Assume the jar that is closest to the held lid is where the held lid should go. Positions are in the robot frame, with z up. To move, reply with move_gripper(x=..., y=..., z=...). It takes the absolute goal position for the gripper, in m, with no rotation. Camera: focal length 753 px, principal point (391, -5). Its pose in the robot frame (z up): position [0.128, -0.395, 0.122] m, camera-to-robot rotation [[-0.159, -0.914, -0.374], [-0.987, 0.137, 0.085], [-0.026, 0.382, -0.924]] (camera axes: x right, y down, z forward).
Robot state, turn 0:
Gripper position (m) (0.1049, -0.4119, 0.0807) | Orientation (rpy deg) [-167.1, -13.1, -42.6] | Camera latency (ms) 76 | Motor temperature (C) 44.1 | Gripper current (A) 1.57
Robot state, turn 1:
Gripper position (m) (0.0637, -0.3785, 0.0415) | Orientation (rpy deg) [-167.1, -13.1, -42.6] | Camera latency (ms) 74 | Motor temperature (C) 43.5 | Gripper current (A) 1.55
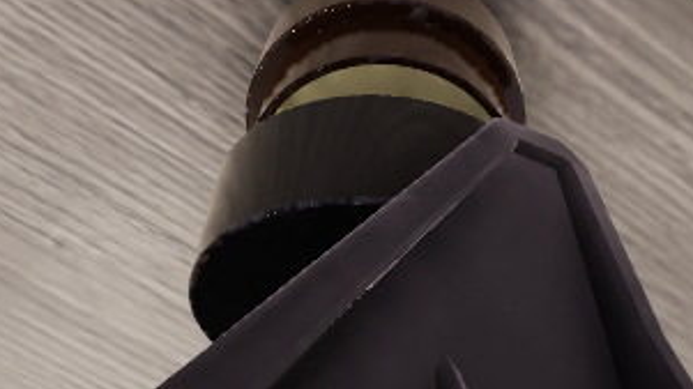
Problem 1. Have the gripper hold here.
move_gripper(x=0.0637, y=-0.3785, z=0.0415)
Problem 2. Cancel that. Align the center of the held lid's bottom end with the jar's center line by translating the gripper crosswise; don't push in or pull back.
move_gripper(x=0.0638, y=-0.3785, z=0.0415)
